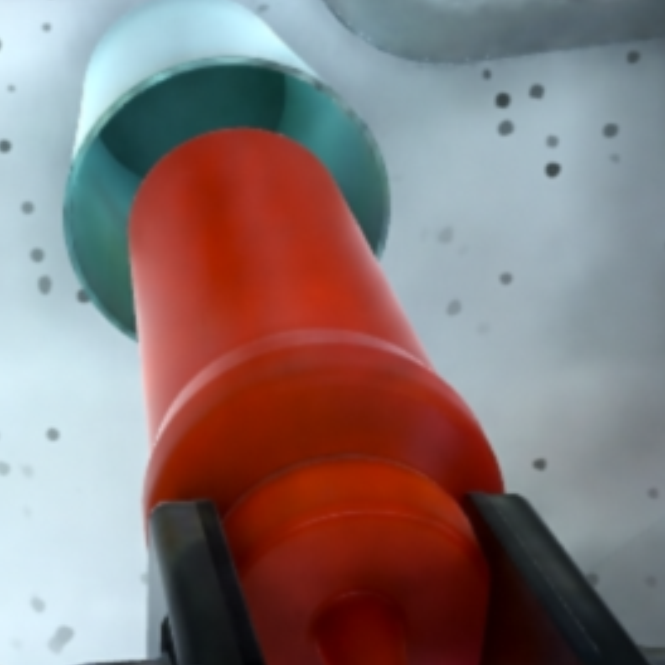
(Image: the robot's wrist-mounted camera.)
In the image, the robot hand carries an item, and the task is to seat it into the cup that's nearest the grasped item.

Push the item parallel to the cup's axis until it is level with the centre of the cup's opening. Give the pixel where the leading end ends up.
(231, 215)
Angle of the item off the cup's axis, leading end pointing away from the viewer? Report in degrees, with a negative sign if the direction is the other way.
-5
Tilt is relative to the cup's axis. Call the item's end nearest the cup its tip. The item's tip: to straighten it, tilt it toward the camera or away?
Away, by 5°.
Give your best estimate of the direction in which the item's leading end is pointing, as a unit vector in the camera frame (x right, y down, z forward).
[-0.02, -0.39, 0.92]
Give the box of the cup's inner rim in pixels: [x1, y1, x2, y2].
[71, 67, 380, 358]
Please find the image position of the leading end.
(234, 223)
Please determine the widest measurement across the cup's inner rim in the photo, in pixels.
312
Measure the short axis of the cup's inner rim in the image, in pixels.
289
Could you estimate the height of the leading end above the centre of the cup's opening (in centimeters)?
0.36
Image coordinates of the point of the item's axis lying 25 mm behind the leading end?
(259, 305)
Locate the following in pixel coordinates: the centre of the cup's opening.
(226, 216)
